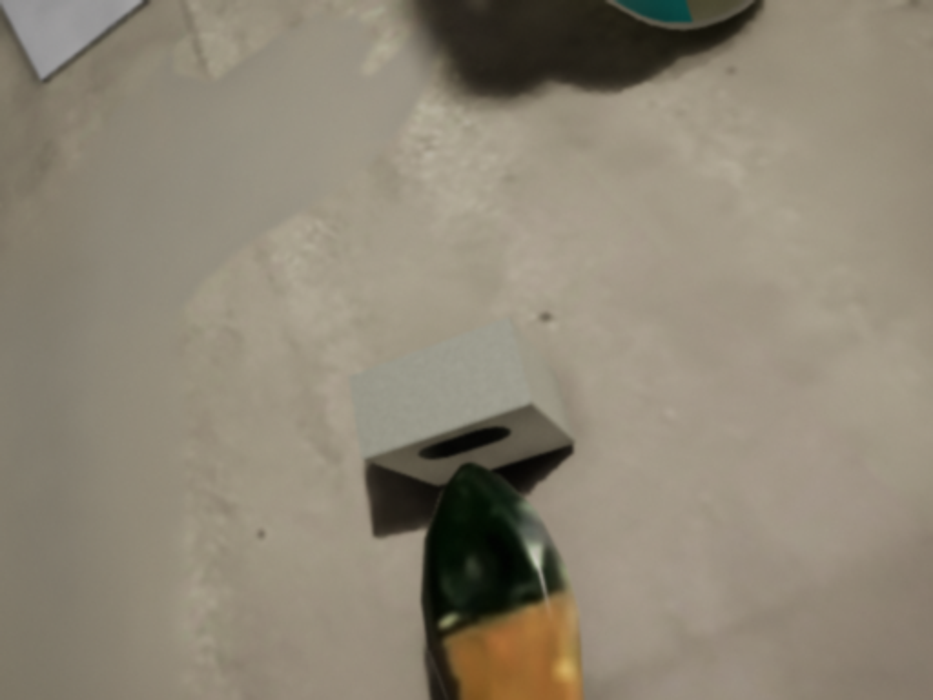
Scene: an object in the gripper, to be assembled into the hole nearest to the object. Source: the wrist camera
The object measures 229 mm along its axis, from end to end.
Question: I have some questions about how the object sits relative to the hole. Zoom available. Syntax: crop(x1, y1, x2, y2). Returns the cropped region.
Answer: crop(270, 340, 630, 700)
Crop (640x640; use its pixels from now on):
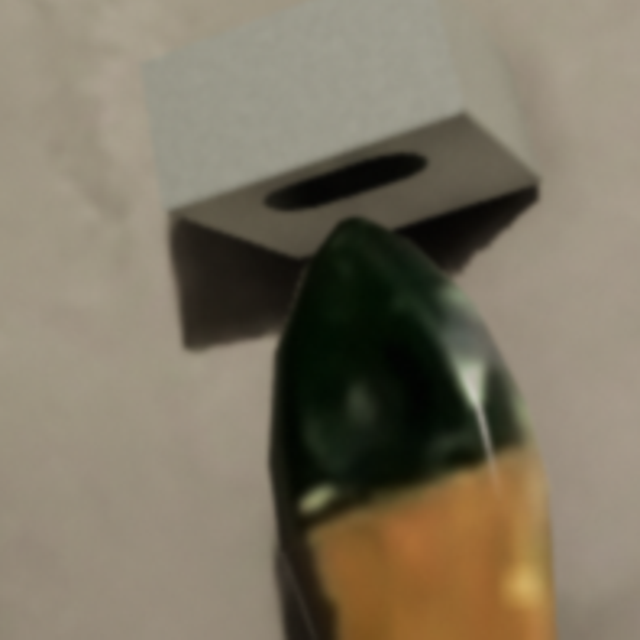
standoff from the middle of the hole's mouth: 6.6 mm
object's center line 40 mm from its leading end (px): (412, 512)
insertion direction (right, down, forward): [-0.21, -0.89, 0.41]
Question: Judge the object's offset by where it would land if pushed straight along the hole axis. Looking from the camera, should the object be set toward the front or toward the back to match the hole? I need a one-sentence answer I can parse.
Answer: It should be set toward the back.
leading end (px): (351, 221)
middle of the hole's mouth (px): (345, 183)
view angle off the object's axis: 74.7°
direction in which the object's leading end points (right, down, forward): [-0.20, -0.89, 0.42]
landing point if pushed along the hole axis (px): (342, 178)
